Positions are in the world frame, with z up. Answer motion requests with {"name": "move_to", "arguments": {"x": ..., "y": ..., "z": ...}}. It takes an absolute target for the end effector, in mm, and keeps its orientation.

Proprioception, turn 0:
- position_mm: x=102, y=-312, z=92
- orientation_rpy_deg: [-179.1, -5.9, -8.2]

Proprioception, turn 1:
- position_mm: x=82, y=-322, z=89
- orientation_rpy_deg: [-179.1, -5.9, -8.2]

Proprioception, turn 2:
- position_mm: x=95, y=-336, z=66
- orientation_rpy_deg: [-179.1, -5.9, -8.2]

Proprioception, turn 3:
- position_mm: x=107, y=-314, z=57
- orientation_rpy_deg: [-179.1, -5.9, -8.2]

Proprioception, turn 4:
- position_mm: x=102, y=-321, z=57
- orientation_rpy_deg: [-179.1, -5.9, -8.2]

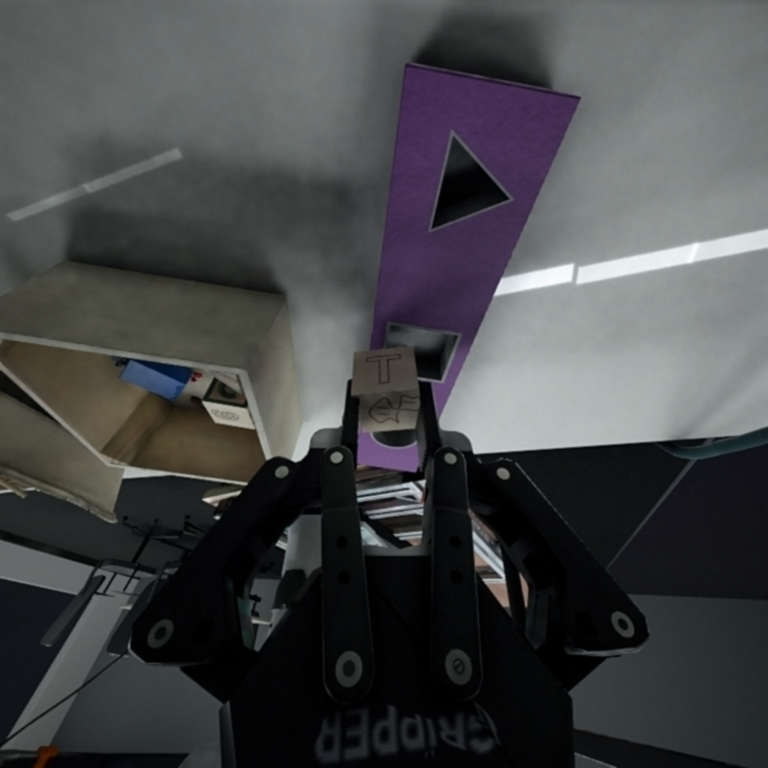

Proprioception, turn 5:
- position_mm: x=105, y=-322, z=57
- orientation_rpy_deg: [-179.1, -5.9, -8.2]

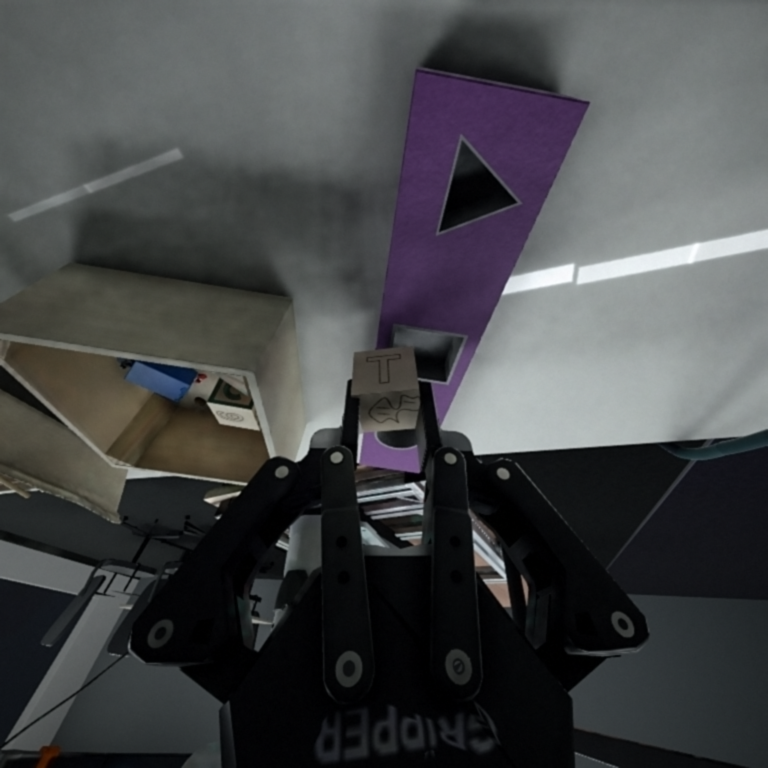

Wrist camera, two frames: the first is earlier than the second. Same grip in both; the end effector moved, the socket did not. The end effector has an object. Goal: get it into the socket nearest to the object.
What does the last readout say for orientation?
[-179.1, -5.9, -8.2]
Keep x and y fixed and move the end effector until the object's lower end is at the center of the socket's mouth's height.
{"name": "move_to", "arguments": {"x": 105, "y": -322, "z": 46}}
